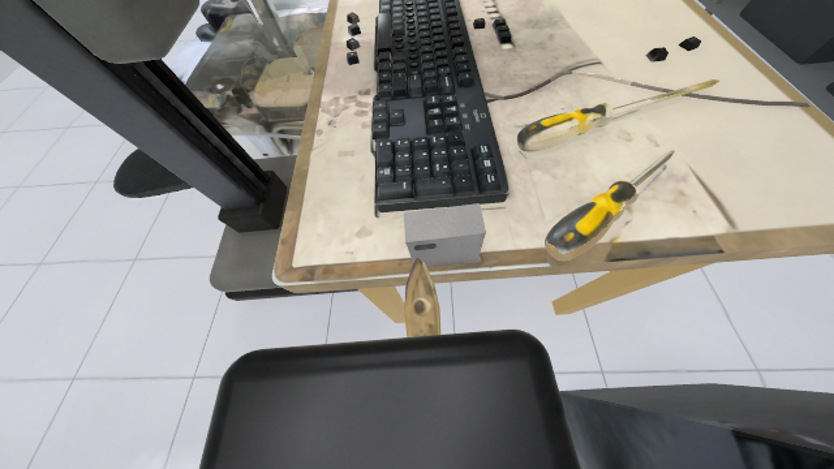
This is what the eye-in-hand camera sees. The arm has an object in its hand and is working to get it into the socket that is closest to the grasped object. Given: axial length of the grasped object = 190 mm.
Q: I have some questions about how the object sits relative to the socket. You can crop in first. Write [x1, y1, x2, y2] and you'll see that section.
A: [320, 210, 470, 360]
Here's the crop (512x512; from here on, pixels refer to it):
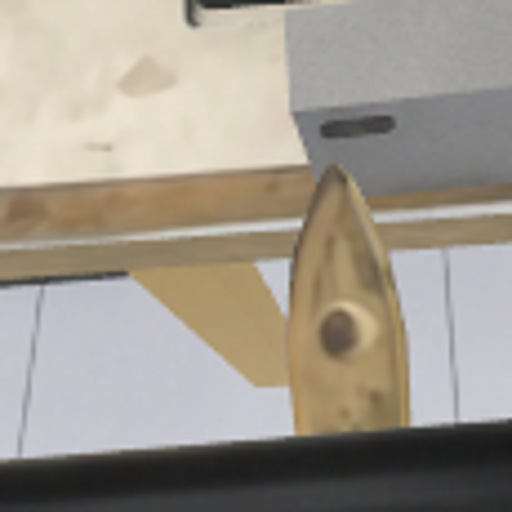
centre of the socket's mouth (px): (357, 127)
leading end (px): (334, 165)
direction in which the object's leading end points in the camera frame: [-0.07, -0.92, 0.38]
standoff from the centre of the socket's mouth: 11.7 mm
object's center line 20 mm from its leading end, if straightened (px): (342, 262)
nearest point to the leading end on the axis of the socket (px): (362, 178)
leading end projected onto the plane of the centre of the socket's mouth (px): (329, 113)
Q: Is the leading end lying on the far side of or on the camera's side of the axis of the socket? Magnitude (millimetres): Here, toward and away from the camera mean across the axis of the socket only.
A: Unclear from this view: probably between 14.0 mm to the camera's side and 3.0 mm to the camera's side. A closer look or another angle would help.
